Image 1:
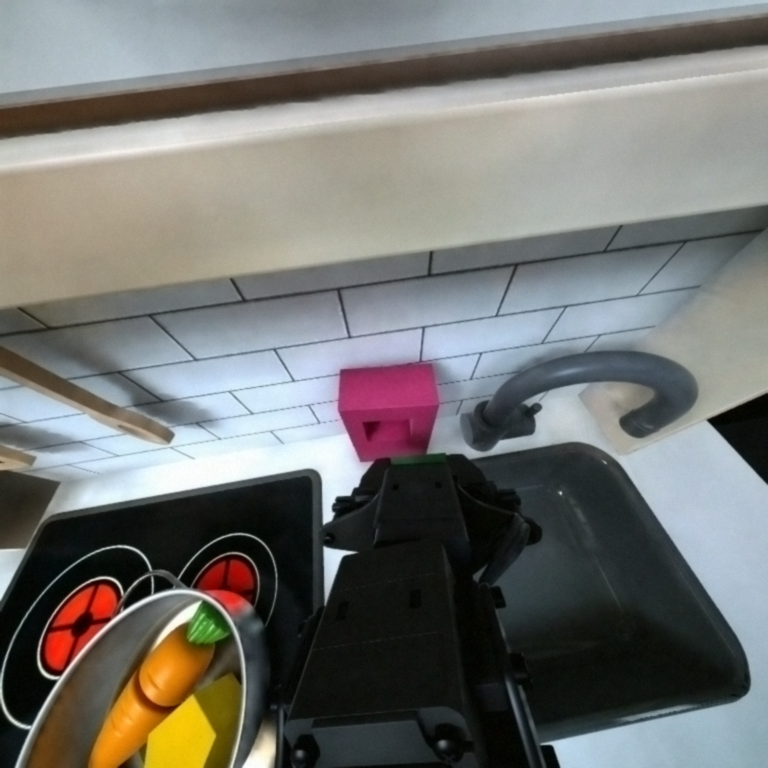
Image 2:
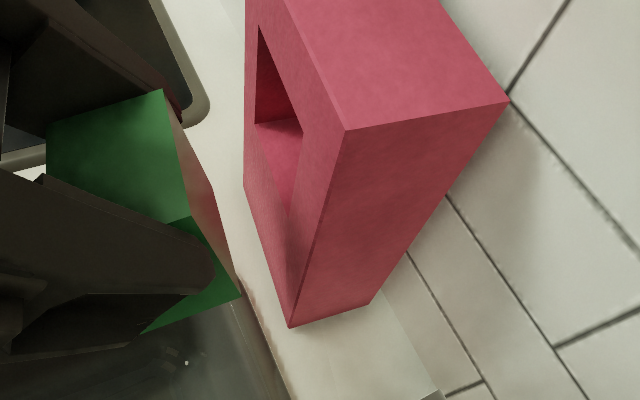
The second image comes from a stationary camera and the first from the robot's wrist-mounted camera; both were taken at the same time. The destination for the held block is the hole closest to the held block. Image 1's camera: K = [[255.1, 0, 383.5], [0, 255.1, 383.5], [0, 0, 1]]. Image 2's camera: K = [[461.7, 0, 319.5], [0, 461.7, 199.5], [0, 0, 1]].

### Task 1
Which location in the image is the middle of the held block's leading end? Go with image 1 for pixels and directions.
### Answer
(418, 457)
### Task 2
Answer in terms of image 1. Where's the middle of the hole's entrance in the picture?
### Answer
(388, 431)
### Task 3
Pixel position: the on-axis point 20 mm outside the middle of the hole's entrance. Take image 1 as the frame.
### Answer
(390, 456)
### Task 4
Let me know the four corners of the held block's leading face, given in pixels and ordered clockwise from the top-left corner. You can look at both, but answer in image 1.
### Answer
(390, 457), (445, 452), (442, 457), (396, 460)
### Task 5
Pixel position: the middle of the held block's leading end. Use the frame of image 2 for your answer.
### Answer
(204, 197)
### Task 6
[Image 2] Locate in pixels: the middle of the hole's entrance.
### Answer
(274, 127)
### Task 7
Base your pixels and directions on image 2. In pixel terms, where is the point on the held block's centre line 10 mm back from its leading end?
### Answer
(163, 212)
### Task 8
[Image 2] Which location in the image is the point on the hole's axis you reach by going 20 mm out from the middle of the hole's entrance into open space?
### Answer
(201, 140)
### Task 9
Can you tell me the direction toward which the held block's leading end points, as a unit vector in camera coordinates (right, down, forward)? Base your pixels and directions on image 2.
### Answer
[0.94, -0.33, 0.11]
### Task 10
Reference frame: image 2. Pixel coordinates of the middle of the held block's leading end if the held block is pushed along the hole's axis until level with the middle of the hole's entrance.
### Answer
(298, 178)
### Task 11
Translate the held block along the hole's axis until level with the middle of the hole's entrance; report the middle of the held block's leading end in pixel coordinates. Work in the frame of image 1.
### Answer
(414, 427)
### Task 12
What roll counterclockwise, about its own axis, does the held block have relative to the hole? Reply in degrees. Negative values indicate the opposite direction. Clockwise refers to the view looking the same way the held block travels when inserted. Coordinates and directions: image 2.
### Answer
6.5
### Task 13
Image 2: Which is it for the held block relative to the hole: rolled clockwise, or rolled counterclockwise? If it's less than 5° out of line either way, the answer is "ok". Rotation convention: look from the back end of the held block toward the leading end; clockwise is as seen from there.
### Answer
Counterclockwise
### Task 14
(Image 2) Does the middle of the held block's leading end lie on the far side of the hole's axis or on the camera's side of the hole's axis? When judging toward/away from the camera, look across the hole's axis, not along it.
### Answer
Camera's side
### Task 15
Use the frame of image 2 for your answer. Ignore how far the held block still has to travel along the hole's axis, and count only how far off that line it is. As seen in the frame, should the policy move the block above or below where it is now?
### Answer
Above
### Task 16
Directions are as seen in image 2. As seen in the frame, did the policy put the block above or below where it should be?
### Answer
Below
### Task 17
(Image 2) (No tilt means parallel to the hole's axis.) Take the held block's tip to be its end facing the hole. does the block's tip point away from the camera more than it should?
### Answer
no
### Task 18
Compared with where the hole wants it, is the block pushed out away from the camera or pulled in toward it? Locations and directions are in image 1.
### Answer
Pulled in
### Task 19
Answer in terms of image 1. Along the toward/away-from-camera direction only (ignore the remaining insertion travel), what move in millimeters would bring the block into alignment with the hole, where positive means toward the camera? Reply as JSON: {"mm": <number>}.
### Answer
{"mm": -3.4}
